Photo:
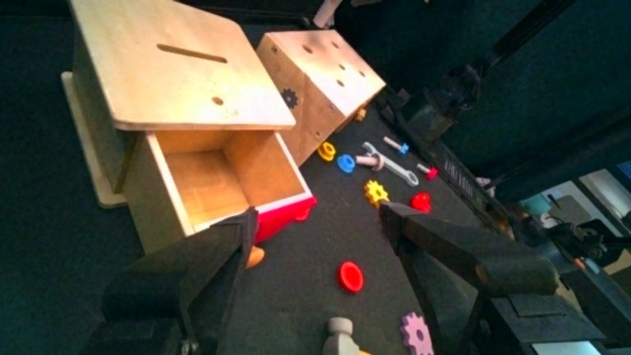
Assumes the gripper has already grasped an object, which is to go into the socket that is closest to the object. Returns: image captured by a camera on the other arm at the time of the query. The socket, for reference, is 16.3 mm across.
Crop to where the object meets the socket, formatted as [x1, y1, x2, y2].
[250, 0, 350, 100]
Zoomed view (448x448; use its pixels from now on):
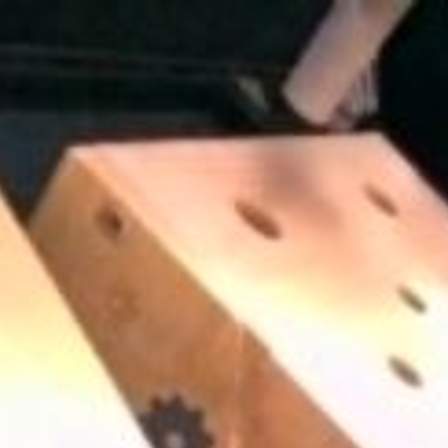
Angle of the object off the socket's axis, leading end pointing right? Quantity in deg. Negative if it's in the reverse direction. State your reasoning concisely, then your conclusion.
Leading end at (303, 107)
20 mm back along its center line: (348, 38)
If it were straight, that would be at (348, 38)
The difference has a component of 0.3 px left
At about 4.12 px/mm, that's 0.3 / 4.12 = 0.1 mm
Its rear end leans asin(0.1 / 20) = 0° that way
So: 0
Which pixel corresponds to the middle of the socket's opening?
(257, 218)
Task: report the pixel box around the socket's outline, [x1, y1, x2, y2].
[232, 196, 281, 239]
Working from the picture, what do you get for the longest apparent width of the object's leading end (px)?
54
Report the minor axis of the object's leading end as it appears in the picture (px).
15
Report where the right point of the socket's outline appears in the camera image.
(280, 238)
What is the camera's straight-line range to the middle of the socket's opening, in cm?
37.4 cm
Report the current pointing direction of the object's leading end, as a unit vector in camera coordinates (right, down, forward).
[-0.58, 0.53, 0.62]
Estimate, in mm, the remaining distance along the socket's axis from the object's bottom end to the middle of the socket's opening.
28.3 mm
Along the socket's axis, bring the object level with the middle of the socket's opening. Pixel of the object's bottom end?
(243, 196)
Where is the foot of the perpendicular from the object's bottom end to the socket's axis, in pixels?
(317, 129)
